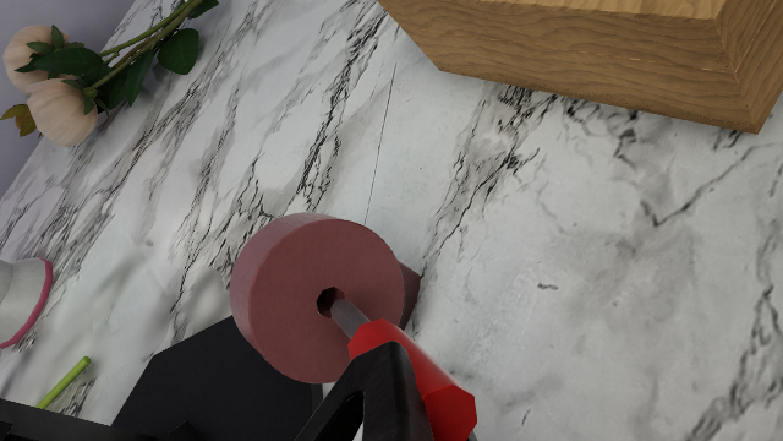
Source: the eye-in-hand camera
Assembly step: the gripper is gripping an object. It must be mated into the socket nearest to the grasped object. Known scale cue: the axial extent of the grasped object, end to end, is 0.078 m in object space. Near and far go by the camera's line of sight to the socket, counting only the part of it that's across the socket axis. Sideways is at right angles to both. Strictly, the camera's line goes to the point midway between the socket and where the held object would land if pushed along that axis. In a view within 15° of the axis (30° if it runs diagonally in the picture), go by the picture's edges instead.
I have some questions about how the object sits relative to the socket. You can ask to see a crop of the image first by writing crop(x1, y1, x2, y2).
crop(290, 250, 420, 380)
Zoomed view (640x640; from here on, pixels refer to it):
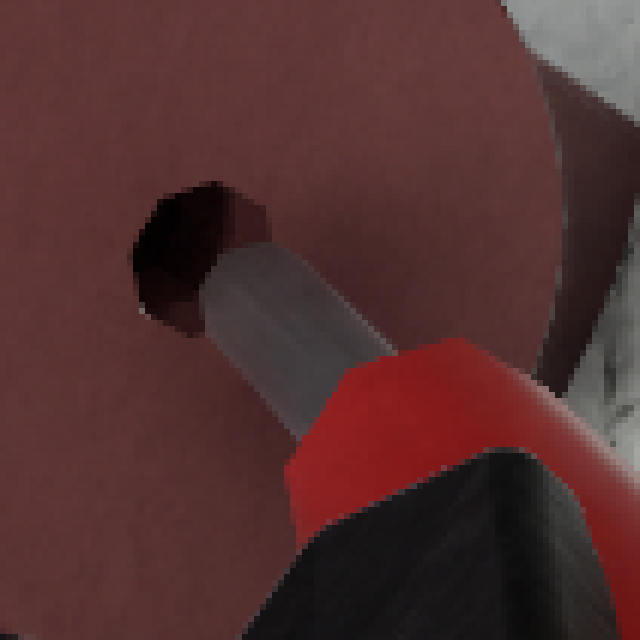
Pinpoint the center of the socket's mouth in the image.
(204, 259)
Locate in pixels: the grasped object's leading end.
(234, 272)
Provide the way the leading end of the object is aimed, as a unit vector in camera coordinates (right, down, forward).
[-0.36, -0.19, 0.92]
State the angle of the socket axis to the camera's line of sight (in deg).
25
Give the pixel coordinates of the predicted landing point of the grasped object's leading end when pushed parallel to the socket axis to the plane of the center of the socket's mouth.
(199, 253)
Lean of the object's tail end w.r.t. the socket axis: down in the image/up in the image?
down
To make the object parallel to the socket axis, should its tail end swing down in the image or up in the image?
up
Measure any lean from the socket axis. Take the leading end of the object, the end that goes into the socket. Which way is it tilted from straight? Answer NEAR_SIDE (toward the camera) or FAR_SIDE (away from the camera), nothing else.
FAR_SIDE
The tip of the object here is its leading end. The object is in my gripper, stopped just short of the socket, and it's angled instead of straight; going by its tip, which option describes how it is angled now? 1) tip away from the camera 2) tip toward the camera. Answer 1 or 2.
1
